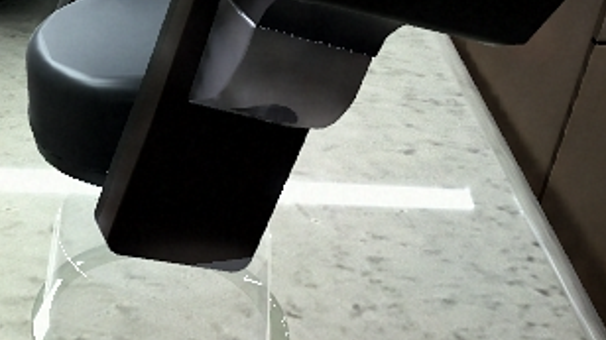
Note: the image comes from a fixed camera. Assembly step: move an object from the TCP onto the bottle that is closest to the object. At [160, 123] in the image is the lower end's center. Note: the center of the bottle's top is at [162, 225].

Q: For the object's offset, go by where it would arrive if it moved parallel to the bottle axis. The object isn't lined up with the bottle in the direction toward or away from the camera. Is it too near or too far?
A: Too far
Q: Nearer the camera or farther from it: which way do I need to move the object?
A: Nearer the camera.
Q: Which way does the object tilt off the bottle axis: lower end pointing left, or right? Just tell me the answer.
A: right
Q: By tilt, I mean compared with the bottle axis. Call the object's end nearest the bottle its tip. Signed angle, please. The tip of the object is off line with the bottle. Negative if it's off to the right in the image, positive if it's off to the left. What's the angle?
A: -7.0°
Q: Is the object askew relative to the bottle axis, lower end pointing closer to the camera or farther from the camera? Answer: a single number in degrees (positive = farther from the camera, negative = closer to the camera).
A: -3.3
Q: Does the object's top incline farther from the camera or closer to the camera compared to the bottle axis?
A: farther
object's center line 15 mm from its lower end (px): [154, 34]
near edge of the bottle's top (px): [156, 299]
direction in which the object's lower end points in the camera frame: [0.12, 0.86, 0.50]
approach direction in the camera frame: [0.01, 0.83, 0.56]
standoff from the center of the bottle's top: 5.2 mm
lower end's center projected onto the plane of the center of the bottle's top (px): [158, 151]
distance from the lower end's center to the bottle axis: 18.5 mm
